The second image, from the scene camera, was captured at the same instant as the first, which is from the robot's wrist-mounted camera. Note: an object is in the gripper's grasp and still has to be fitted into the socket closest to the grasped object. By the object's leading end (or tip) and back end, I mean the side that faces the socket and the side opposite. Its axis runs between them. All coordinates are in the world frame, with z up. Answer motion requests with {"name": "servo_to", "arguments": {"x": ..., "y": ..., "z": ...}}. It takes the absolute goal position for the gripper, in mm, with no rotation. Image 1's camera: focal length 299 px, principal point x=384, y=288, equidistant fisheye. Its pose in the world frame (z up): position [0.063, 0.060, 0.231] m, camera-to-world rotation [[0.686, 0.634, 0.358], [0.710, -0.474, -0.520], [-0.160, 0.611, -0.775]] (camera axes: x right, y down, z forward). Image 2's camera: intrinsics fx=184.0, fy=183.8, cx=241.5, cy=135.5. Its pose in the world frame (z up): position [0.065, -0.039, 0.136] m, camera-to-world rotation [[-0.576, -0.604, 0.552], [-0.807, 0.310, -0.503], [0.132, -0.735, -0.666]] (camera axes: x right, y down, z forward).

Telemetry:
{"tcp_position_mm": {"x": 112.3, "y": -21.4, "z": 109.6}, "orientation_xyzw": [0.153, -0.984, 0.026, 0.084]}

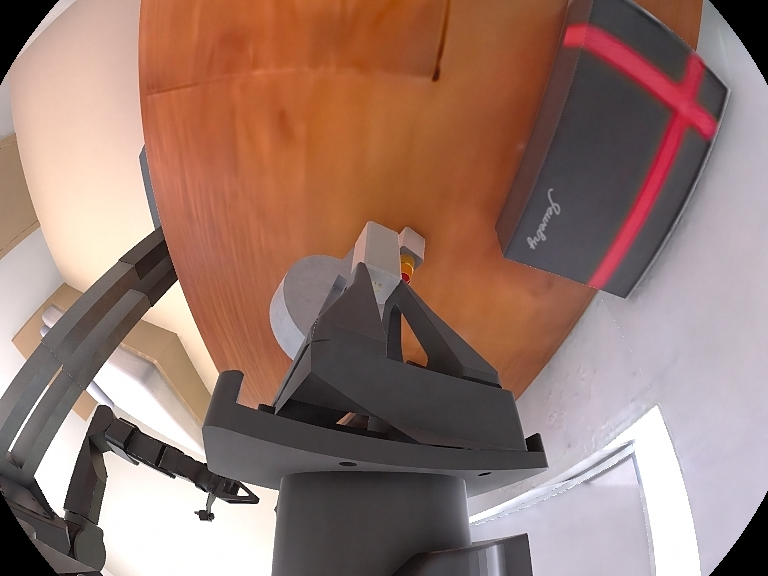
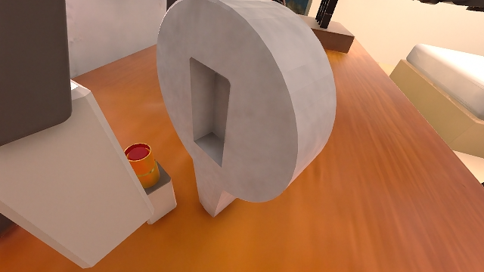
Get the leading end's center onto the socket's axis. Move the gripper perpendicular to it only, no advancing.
{"name": "servo_to", "arguments": {"x": 114.3, "y": -21.0, "z": 104.0}}
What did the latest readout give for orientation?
[0.153, -0.984, 0.026, 0.084]
